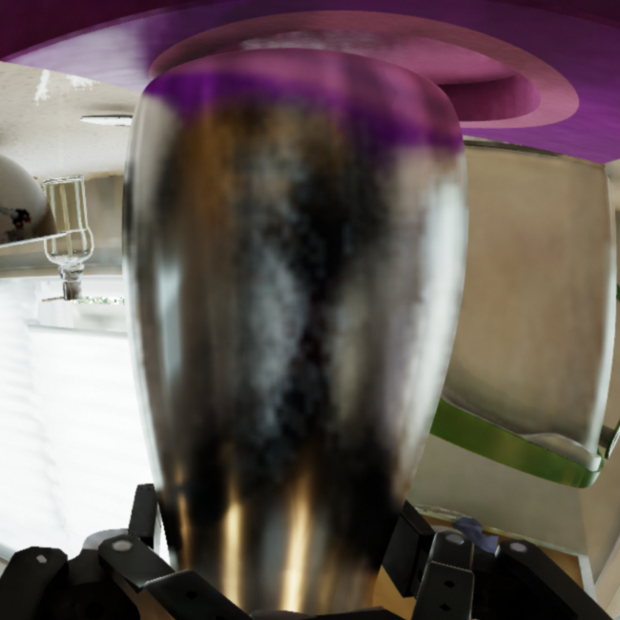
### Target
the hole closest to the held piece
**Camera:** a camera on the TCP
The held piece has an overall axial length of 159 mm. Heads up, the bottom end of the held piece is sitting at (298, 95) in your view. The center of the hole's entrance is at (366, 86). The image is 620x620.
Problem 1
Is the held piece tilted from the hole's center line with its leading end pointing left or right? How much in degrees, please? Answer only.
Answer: 0°
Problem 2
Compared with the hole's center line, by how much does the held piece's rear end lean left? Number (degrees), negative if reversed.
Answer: 0
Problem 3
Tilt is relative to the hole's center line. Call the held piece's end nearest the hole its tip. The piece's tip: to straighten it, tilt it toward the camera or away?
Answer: Toward, by 3°.
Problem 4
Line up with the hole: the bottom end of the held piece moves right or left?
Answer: right
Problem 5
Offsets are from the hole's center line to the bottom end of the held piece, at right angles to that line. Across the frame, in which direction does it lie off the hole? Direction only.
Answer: left
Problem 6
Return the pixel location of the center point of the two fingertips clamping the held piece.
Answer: (265, 500)
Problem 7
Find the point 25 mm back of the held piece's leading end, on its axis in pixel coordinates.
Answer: (299, 188)
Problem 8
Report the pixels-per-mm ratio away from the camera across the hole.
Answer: 0.9
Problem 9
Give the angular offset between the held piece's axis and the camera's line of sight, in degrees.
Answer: 75°
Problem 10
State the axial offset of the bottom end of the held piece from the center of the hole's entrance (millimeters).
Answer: 3.5 mm
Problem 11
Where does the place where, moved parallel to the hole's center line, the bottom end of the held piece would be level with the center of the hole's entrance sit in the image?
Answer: (297, 83)
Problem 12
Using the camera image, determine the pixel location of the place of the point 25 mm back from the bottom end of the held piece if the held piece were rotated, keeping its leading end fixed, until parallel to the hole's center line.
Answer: (299, 188)
